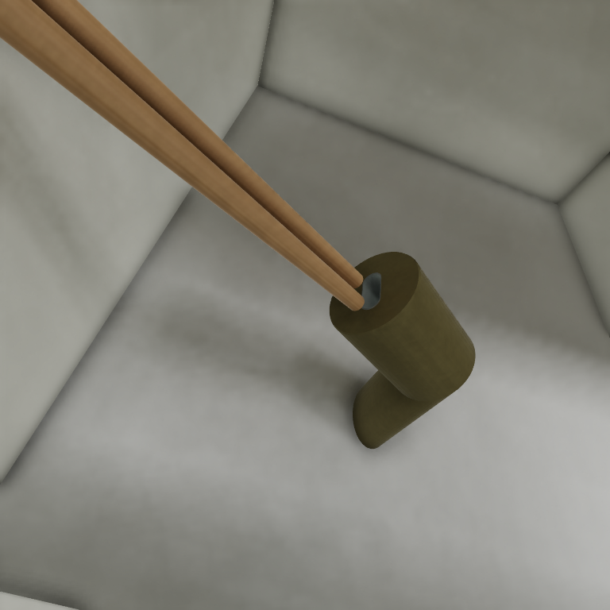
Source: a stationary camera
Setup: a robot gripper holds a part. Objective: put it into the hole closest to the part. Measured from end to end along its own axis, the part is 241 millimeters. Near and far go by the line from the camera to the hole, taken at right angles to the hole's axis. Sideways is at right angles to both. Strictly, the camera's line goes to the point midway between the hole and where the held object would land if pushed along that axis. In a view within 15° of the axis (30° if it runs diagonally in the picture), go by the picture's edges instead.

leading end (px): (358, 293)
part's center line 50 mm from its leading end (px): (230, 182)
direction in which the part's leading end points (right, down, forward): [0.60, 0.42, 0.68]
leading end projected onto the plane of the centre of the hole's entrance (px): (367, 304)
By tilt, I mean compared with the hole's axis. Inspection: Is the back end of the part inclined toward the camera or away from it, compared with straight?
The back end is inclined 11° toward the camera.
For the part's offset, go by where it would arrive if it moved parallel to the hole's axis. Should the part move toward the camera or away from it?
away
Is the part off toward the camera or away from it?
toward
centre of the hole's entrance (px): (371, 290)
